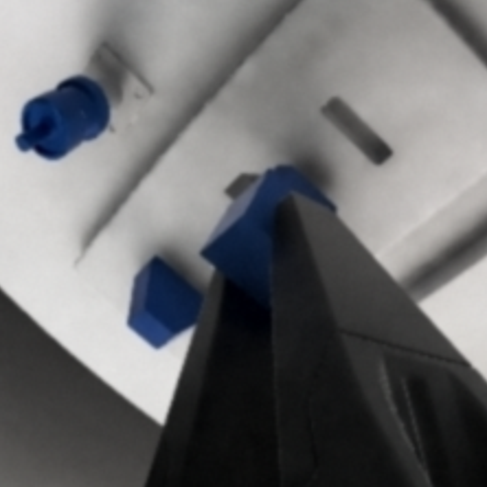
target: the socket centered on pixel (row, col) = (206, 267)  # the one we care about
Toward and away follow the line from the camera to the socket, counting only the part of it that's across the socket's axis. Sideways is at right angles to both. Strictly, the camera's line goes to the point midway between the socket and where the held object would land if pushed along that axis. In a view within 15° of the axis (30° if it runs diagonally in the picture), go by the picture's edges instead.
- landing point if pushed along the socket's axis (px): (306, 187)
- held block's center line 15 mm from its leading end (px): (284, 240)
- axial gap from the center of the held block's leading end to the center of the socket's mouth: 5 mm
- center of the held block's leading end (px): (301, 198)

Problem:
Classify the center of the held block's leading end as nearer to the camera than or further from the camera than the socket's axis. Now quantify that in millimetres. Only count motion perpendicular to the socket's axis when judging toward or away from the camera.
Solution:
nearer, 9 mm

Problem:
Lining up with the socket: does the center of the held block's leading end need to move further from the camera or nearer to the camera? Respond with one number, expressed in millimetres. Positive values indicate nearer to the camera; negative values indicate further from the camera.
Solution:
-9

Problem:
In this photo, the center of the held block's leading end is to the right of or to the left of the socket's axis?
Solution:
right
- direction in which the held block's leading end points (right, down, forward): [0.17, -0.41, 0.90]
